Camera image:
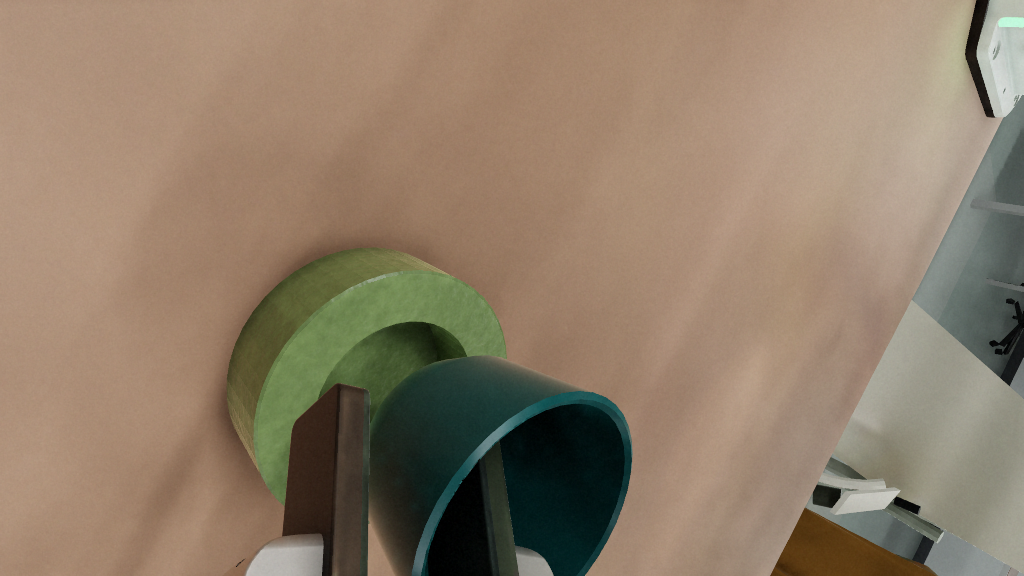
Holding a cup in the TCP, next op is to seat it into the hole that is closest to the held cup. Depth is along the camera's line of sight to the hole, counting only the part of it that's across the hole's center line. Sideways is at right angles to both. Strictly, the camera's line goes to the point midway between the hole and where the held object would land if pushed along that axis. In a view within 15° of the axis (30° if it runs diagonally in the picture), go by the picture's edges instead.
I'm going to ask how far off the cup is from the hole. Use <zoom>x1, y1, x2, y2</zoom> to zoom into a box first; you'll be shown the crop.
<zoom>200, 106, 670, 576</zoom>
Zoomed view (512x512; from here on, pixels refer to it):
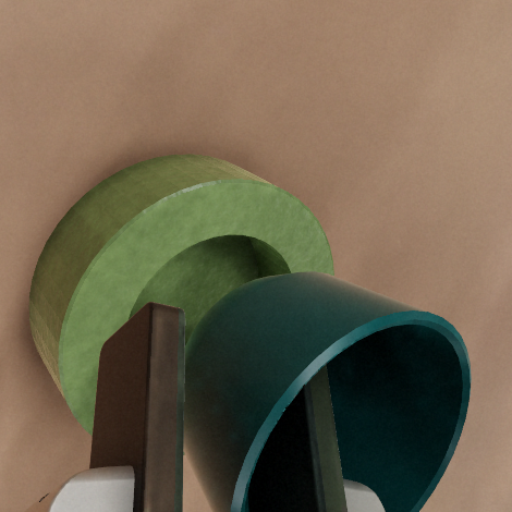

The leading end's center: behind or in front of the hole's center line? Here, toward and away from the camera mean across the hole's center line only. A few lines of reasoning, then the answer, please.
Leading end at (257, 354), hole at (217, 323)
Gap along the axis ≈ 38.2 mm
Pushed straight in, it lands at (192, 295)
Its miss has a component of 37.6 px toward the viewer
Scale that way ≈ 2.51 px/mm
Offset = 37.6 / 2.51 = 15.0 mm
Final answer: In front
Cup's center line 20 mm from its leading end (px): (301, 394)
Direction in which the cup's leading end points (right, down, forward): [-0.62, -0.29, 0.73]
